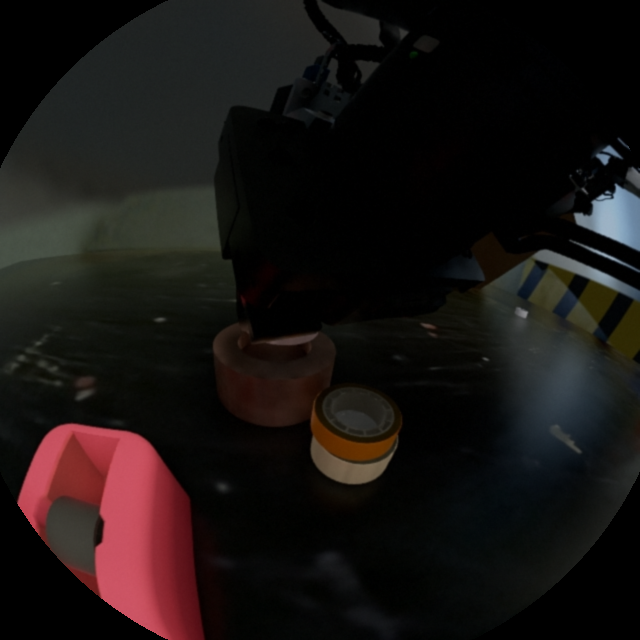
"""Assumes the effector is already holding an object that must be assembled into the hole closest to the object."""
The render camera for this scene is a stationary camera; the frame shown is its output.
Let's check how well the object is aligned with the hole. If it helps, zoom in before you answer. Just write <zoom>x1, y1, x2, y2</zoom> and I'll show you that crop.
<zoom>170, 240, 330, 400</zoom>
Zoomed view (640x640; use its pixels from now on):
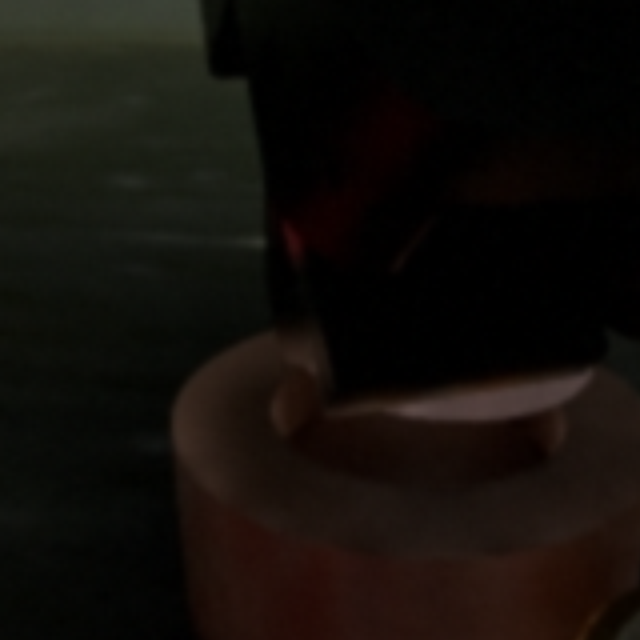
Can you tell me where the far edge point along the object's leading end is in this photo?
(449, 300)
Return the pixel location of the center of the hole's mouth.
(419, 408)
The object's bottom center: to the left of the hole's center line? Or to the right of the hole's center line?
right
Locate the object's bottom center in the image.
(447, 352)
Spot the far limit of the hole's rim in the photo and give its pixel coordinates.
(424, 348)
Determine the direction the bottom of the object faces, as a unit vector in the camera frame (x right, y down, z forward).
[-0.12, 0.92, 0.36]
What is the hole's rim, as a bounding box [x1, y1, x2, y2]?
[272, 347, 565, 488]
